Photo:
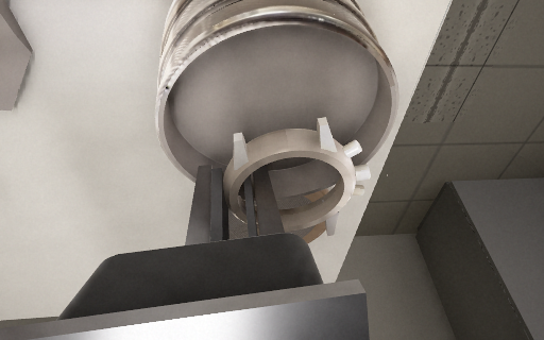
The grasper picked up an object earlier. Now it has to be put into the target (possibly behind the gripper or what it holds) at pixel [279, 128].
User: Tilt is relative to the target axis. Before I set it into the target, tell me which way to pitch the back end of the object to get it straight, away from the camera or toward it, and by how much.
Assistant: Away from the camera by 1.7°
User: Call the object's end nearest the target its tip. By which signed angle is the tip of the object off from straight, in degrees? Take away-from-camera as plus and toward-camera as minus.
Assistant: +1.7°
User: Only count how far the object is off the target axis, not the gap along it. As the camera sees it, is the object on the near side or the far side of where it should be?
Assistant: the far side
